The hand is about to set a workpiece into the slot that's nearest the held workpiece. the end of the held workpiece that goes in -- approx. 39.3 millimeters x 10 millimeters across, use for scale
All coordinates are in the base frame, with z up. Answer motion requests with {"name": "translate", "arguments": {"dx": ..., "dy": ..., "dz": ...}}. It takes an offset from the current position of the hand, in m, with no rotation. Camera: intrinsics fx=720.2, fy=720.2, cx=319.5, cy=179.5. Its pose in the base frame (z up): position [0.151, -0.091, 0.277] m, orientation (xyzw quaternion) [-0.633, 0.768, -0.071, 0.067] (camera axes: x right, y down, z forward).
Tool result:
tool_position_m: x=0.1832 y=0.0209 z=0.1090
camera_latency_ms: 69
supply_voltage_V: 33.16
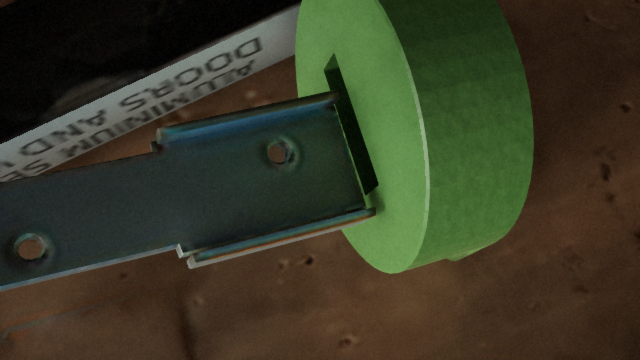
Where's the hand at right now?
x=0.1832 y=0.0209 z=0.1090
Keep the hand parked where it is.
{"name": "translate", "arguments": {"dx": 0.0000, "dy": 0.0000, "dz": 0.0000}}
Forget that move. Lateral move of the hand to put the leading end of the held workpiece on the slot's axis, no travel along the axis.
{"name": "translate", "arguments": {"dx": 0.0094, "dy": 0.0013, "dz": -0.0007}}
